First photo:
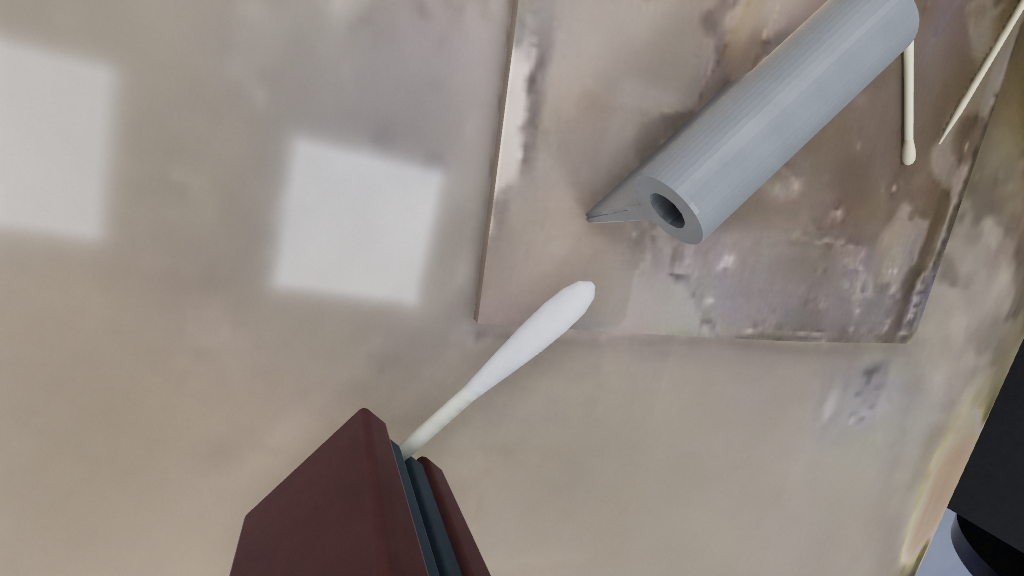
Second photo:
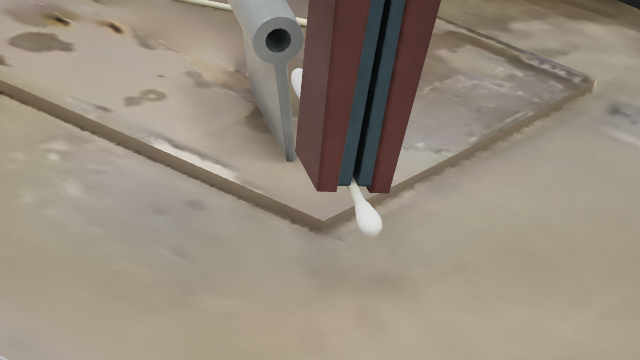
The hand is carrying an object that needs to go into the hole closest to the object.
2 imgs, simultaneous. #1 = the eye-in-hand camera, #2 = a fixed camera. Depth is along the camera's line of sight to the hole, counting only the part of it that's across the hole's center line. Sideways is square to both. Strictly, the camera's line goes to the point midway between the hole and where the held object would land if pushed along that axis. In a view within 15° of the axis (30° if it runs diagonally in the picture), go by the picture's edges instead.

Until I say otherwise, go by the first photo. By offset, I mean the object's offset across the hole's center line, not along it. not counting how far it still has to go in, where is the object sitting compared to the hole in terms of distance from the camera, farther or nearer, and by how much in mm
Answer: farther, 2.2 mm
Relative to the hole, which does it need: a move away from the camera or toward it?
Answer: toward
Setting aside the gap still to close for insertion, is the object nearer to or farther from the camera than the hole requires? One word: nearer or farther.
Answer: farther
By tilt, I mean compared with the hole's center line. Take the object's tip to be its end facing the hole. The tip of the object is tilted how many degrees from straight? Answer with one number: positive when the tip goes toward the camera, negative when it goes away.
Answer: +2°
